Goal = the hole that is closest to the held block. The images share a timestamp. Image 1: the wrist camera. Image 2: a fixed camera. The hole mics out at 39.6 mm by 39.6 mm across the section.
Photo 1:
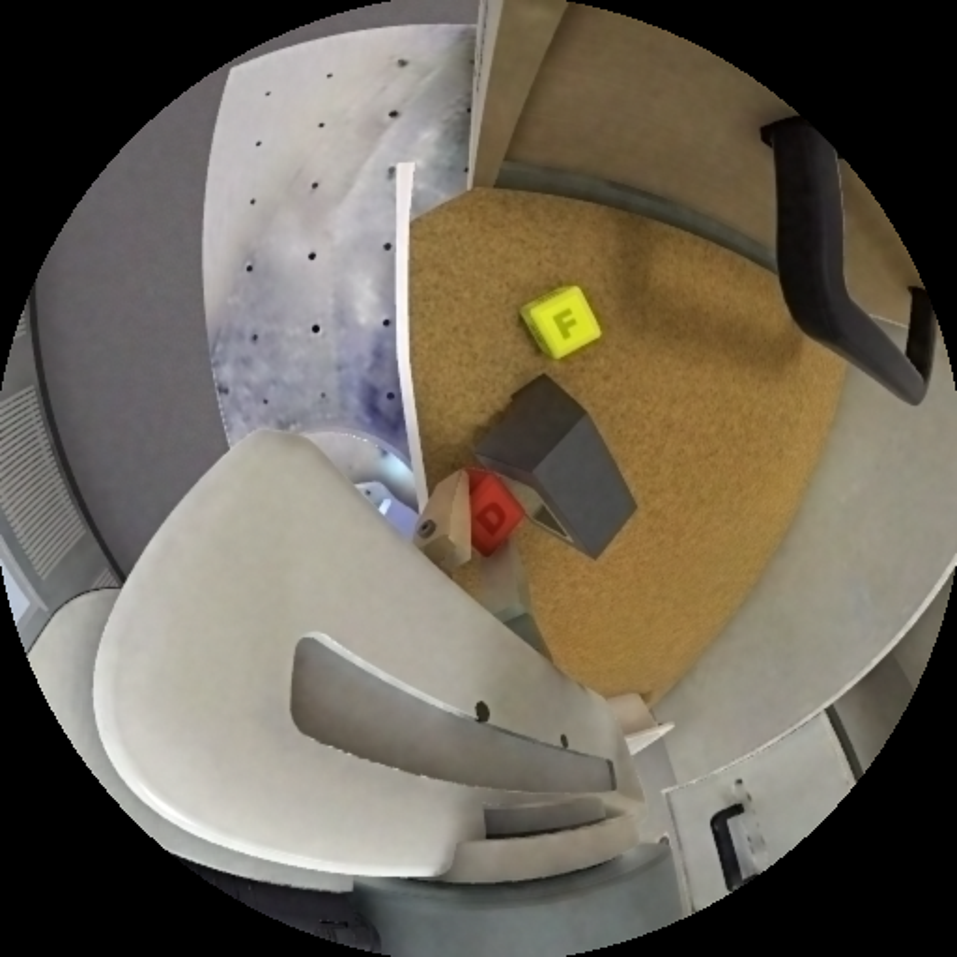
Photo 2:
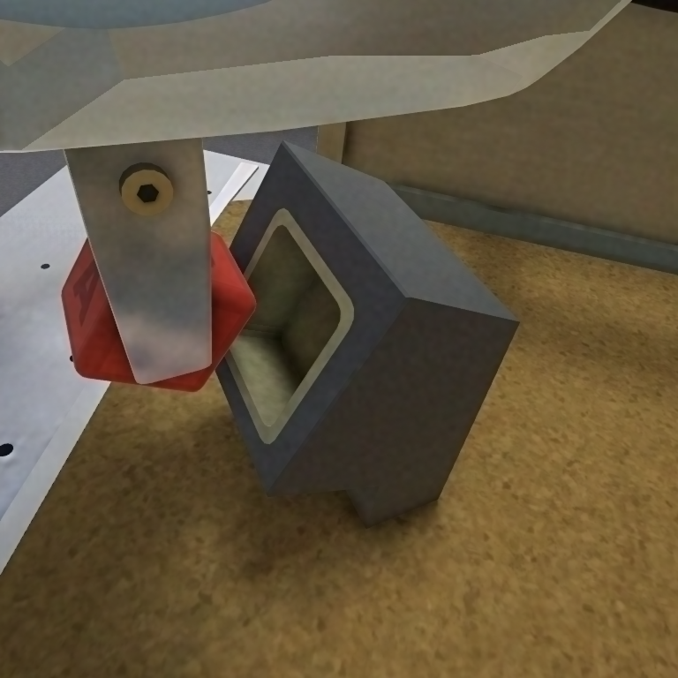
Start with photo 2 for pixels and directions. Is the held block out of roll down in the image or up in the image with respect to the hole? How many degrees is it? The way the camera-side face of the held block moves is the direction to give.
Up, 1 degree
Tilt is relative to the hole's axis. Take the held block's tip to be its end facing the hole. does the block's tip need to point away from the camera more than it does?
no
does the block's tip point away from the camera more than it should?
yes
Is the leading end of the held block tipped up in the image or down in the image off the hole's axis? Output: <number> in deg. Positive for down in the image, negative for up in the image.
5
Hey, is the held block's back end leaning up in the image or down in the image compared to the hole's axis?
Up
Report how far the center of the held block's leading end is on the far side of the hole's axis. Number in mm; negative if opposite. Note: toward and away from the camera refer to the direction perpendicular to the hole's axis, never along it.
22
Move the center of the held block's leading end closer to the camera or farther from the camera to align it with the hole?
Closer
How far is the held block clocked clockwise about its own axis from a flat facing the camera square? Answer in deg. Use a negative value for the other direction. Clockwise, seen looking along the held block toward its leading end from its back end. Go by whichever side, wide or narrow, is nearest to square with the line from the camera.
33
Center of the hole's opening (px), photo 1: (532, 506)
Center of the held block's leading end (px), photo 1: (496, 487)
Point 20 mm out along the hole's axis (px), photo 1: (507, 532)
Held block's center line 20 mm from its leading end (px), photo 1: (472, 514)
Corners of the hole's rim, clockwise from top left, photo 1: (496, 474), (533, 491), (569, 539), (531, 517)
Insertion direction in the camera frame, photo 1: [0.70, -0.70, 0.15]
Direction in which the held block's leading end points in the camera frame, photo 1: [0.66, -0.71, 0.25]
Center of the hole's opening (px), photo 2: (274, 323)
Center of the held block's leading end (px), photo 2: (213, 313)
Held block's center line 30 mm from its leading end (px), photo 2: (107, 286)
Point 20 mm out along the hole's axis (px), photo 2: (203, 313)
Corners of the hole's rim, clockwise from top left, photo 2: (280, 218), (345, 314), (267, 433), (221, 330)
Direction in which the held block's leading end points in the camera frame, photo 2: [0.71, 0.19, 0.68]
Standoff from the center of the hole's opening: 6 mm
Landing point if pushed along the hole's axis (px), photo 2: (233, 316)
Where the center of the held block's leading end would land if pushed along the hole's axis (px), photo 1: (504, 480)
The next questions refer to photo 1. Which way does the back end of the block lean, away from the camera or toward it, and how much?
Toward the camera, 5 degrees.
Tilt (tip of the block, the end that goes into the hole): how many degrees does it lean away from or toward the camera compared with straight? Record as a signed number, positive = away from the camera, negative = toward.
5°
